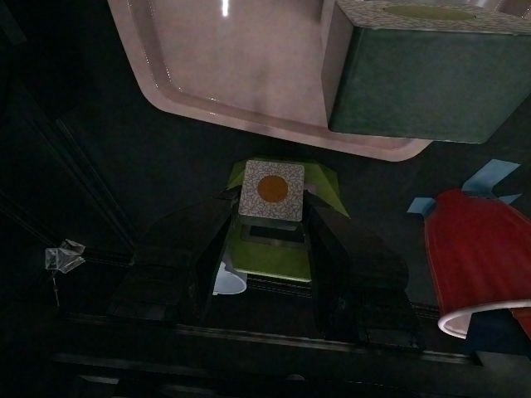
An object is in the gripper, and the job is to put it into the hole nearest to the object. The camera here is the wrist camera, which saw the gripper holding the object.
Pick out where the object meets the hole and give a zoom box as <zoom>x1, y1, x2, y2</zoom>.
<zoom>190, 140, 340, 290</zoom>
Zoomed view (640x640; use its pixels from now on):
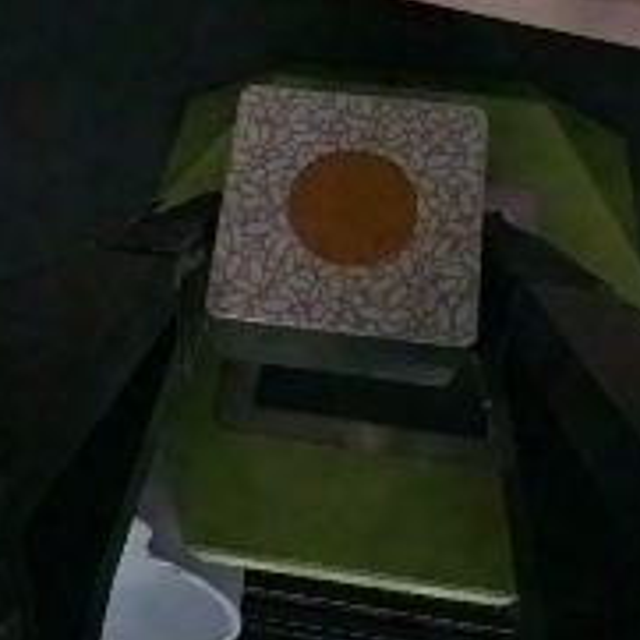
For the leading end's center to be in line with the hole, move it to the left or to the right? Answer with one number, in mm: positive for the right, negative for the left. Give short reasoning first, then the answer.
Leading end at (344, 261), hole at (383, 302)
Gap along the axis ≈ 8.4 mm
Pushed straight in, it lands at (345, 280)
Its miss has a component of 38.1 px to the left
Scale that way ≈ 5.91 px/mm
Offset = 38.1 / 5.91 = 6.4 mm
=> 6.4
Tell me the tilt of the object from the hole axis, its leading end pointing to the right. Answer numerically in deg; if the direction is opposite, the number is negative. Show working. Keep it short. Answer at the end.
Leading end at (344, 261)
20 mm back along its center line: (351, 208)
If it were straight, that would be at (343, 206)
The difference has a component of 8.6 px to the right
At about 7.06 px/mm, that's 8.6 / 7.06 = 1.2 mm
Its rear end leans asin(1.2 / 20) = 3° that way, so its leading end points to the left
=> -3
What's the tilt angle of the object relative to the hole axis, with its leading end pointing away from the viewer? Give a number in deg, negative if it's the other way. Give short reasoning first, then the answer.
If it were straight, the object would be seen about 23° from end-on
It's seen about 22° from end-on
Its rear end leans 23 - 22 = 1° toward the viewer, so its leading end points away from the viewer
=> 1
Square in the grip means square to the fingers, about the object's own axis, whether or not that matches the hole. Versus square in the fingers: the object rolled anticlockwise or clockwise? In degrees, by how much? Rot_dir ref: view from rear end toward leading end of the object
clockwise, 1°
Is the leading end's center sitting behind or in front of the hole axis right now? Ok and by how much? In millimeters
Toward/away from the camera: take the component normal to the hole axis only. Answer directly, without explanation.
behind, 3.7 mm
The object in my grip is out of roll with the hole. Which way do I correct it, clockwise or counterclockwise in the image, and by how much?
Clockwise, by 2°.
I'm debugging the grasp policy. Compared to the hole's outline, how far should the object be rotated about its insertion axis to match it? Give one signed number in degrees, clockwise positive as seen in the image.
2°
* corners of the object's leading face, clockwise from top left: (248, 148), (463, 172), (451, 387), (214, 360)
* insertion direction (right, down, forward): [0.03, 0.40, 0.92]
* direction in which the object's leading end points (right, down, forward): [-0.03, 0.38, 0.92]
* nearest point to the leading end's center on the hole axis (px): (384, 283)
